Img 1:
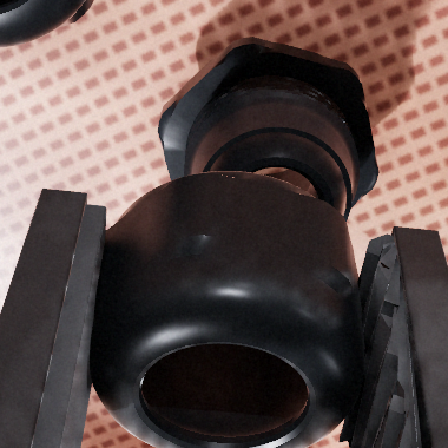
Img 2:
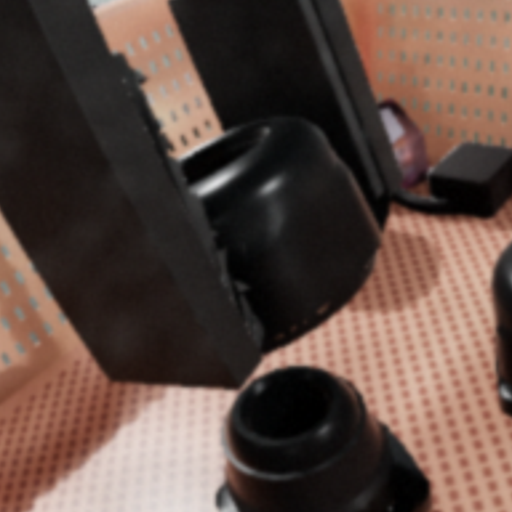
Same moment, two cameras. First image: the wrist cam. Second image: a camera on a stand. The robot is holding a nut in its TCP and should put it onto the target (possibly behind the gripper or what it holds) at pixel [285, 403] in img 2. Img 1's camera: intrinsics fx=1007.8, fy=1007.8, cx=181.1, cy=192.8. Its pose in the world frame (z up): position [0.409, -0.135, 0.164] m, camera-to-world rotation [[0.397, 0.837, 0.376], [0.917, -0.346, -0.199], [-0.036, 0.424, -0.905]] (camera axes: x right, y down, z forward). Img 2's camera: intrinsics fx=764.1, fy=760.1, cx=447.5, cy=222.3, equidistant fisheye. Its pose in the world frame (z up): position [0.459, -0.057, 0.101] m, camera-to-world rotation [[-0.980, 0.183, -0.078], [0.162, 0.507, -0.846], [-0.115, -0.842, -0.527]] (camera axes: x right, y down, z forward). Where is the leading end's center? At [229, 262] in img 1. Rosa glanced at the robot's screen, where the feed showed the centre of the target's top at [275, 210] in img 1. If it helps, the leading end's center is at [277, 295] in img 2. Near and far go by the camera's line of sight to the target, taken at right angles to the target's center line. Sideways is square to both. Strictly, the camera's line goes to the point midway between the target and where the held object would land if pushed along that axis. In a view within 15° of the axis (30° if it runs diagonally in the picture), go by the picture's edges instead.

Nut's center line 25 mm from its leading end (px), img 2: [206, 168]

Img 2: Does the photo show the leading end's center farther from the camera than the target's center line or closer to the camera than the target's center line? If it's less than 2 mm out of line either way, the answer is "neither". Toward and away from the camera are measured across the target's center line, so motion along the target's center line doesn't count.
Farther

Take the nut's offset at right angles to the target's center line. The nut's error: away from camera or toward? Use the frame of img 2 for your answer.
Away from the camera.
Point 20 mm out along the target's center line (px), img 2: [255, 316]
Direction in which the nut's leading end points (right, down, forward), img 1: [0.06, -0.66, 0.75]
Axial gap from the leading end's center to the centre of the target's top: 18.4 mm
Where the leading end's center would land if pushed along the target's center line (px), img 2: [302, 373]

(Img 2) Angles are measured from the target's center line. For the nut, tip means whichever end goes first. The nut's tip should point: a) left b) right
a

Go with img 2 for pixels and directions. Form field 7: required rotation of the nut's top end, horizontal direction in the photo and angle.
Right, 12.2°

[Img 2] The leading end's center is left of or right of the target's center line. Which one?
Right
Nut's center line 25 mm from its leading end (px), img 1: [224, 392]
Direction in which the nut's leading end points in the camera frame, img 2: [0.37, 0.83, 0.41]
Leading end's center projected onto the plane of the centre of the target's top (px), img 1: [229, 210]
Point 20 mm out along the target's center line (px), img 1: [281, 268]
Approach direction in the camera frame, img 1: [0.04, -0.42, 0.90]

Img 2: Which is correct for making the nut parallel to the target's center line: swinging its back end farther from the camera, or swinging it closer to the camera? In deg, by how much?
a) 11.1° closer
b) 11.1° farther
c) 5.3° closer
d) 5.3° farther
a

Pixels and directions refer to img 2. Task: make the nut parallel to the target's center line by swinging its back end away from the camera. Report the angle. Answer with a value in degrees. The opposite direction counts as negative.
-11.1

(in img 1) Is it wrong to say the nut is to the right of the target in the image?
Yes

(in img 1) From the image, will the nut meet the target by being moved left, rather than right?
No
